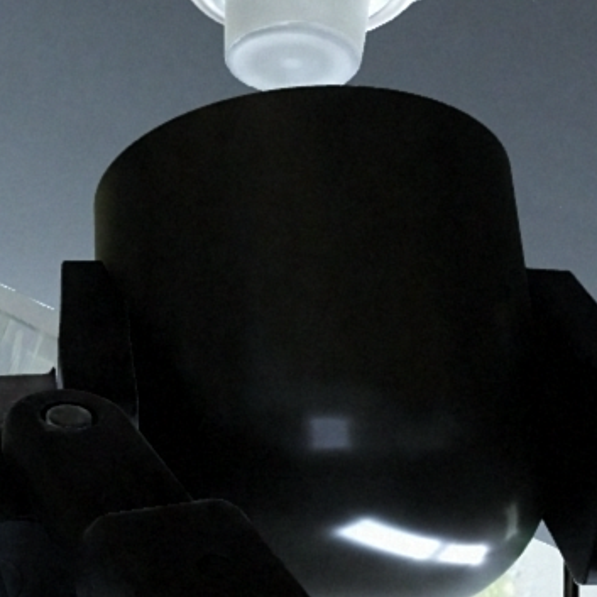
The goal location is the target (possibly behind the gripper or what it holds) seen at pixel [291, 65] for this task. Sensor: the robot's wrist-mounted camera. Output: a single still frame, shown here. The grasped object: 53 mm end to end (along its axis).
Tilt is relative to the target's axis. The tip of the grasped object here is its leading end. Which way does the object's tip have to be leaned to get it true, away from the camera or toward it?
Toward
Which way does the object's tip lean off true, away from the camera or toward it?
Away
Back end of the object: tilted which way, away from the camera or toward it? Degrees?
Toward the camera, 5°
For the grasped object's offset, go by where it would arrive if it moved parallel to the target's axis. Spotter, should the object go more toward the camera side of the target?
Yes
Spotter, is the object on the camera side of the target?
No
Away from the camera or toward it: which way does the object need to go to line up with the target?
toward
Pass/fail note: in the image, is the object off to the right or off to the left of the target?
Off to the right
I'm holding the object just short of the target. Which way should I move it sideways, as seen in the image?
Left.
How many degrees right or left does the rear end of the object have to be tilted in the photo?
8° left.
